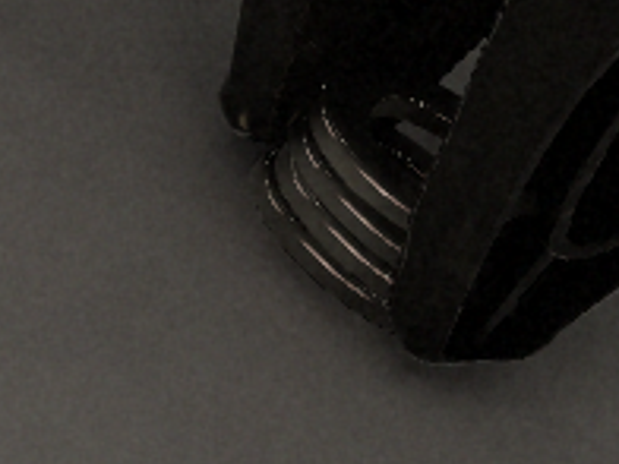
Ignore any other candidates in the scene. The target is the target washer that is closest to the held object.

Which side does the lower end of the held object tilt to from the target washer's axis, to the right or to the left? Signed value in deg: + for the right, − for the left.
4

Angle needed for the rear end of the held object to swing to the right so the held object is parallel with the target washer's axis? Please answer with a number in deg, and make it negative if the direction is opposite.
4

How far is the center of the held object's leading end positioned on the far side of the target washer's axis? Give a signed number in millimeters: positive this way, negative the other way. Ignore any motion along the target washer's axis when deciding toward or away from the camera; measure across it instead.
0

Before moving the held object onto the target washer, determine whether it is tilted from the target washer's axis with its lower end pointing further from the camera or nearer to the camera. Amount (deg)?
further, 7°
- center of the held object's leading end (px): (423, 169)
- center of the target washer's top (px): (410, 191)
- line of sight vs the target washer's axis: 70°
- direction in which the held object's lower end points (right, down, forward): [-0.54, 0.72, 0.44]
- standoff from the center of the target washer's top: 2 mm
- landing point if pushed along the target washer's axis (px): (406, 189)
